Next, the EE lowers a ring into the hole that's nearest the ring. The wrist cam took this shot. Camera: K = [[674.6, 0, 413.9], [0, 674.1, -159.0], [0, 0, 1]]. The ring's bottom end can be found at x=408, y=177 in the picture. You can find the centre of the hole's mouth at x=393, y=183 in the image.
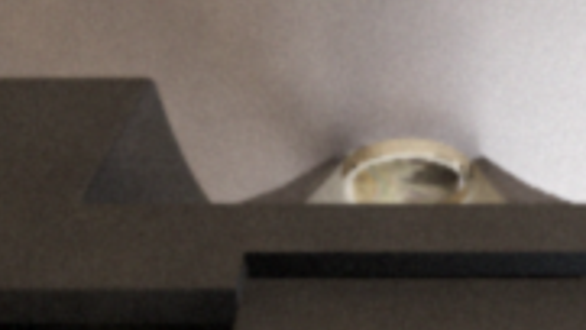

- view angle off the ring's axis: 61°
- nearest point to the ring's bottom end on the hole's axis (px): x=393, y=190
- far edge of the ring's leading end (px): x=407, y=212
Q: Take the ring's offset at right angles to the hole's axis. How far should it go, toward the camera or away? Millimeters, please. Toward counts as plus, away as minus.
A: -5 mm
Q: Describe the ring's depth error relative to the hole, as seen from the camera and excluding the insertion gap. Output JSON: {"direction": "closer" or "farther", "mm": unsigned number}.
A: {"direction": "closer", "mm": 5}
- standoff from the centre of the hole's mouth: 2 mm
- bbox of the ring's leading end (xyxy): [340, 137, 475, 211]
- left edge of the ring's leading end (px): x=340, y=176
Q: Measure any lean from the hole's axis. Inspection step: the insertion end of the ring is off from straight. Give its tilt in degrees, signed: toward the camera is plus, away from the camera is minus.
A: 3°
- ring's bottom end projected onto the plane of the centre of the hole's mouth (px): x=408, y=170
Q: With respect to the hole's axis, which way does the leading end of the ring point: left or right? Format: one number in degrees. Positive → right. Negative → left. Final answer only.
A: 1
